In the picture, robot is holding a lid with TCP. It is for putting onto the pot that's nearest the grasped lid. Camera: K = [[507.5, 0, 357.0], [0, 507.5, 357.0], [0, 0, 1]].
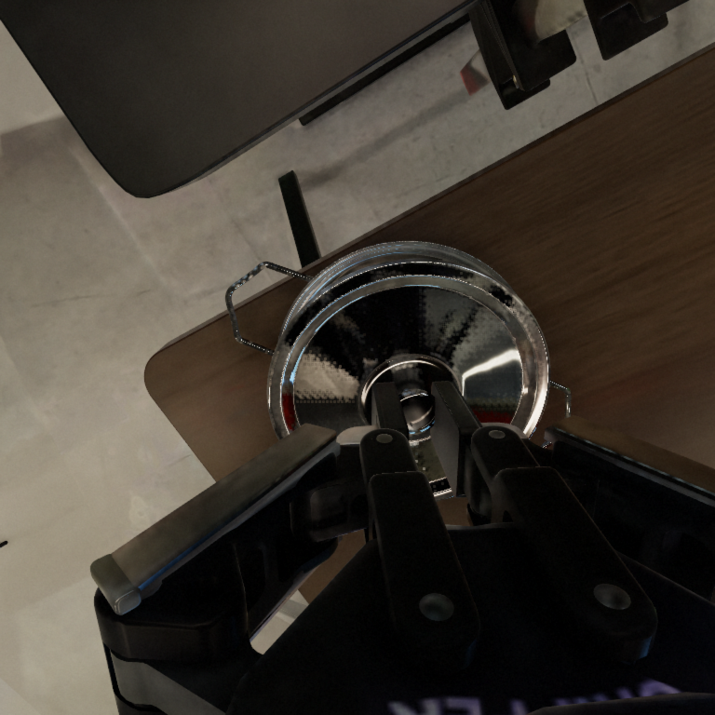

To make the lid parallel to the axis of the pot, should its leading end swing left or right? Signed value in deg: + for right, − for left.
5
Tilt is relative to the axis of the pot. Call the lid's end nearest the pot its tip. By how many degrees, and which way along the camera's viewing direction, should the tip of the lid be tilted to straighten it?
5° away from the camera
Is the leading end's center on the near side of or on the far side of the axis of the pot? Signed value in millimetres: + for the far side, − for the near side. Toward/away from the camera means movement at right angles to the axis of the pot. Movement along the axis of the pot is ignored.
1.1
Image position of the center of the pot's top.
(404,372)
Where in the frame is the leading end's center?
(408,394)
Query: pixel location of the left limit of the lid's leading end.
(270,415)
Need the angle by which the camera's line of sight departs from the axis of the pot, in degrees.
24
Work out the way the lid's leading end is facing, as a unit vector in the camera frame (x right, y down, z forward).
[-0.05, -0.45, 0.89]
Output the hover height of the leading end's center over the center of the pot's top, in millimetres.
17.2
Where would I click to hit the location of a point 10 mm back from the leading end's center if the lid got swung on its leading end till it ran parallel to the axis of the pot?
(410,408)
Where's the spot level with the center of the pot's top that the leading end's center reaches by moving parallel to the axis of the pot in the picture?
(406,374)
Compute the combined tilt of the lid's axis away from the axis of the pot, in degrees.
7
